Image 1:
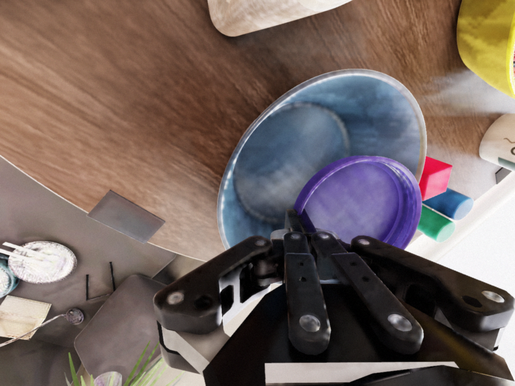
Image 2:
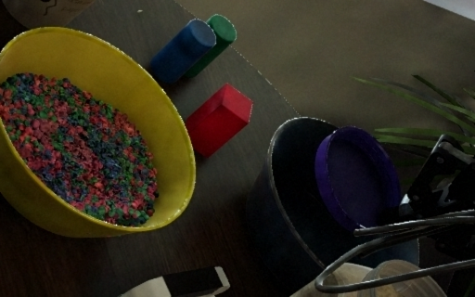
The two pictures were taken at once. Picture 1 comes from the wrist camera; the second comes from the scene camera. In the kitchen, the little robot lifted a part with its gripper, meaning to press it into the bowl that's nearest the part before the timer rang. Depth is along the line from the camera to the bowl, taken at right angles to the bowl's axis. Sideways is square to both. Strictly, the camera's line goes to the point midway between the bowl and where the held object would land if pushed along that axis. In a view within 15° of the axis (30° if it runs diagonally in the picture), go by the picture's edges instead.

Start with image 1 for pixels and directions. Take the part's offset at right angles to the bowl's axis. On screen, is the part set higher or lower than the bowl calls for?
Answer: lower

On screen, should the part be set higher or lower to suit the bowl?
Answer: higher

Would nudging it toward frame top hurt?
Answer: No

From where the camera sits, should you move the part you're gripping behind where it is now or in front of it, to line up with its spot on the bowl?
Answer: In front

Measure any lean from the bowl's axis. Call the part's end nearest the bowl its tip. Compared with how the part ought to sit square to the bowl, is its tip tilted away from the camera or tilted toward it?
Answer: Away from the camera

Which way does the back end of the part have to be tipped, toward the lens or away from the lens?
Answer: Away from the lens
